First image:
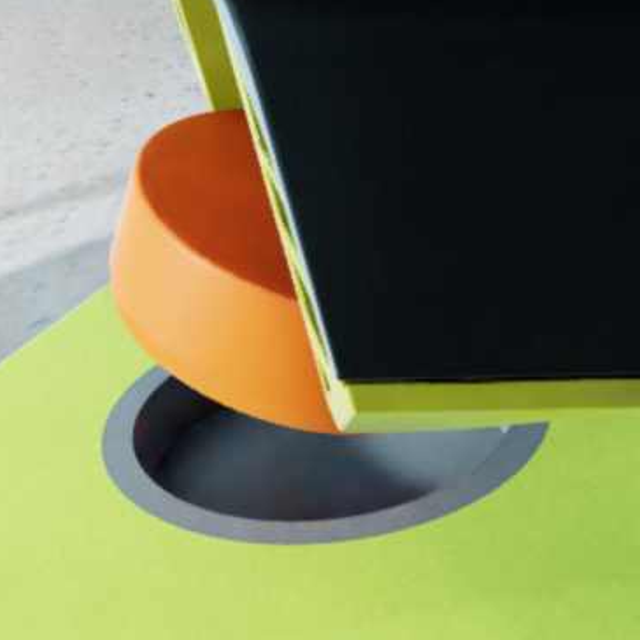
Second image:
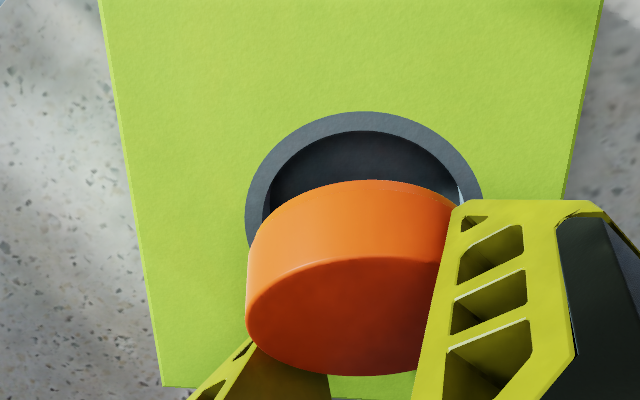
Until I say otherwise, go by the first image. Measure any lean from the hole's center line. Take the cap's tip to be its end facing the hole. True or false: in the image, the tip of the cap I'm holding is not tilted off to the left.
False

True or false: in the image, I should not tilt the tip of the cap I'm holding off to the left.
True

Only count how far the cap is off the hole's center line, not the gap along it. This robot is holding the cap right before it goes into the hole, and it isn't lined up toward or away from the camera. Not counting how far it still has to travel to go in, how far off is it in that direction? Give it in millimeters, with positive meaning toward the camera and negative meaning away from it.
-1 mm

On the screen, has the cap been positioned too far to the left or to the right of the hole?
It has been positioned too far to the left.

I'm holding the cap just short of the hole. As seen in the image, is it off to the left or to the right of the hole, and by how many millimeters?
To the left, 1 mm

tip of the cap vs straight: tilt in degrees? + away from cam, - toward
+10°

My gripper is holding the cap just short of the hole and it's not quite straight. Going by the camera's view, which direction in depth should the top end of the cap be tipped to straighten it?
Away from the camera
